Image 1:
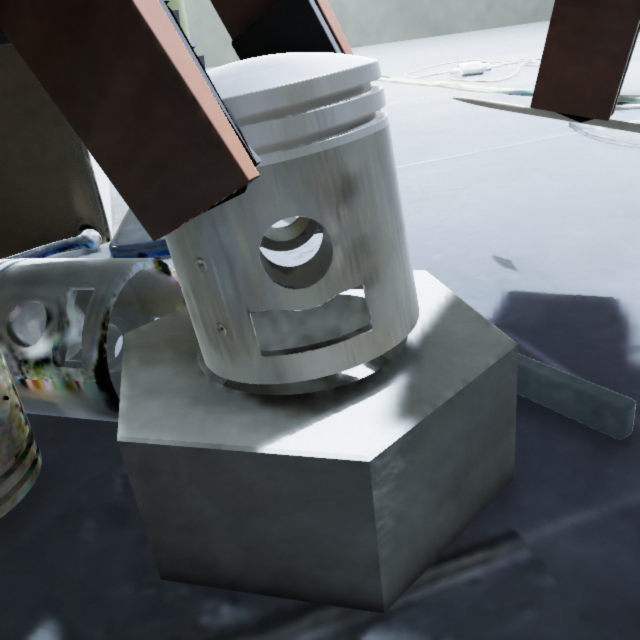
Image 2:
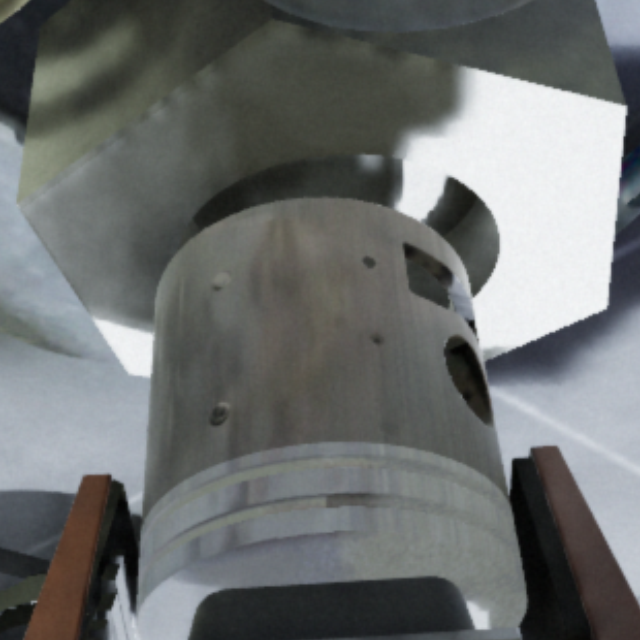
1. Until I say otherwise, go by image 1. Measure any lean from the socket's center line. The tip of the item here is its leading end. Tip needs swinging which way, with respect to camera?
Away from the camera.

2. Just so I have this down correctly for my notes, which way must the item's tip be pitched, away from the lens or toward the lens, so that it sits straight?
Away

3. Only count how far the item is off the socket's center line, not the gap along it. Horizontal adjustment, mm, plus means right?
-2.5 mm

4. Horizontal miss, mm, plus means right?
2.5 mm

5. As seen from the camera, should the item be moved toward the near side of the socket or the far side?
far

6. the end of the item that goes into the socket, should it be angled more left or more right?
left

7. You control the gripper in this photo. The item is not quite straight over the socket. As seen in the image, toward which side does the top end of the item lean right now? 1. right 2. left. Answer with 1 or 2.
2
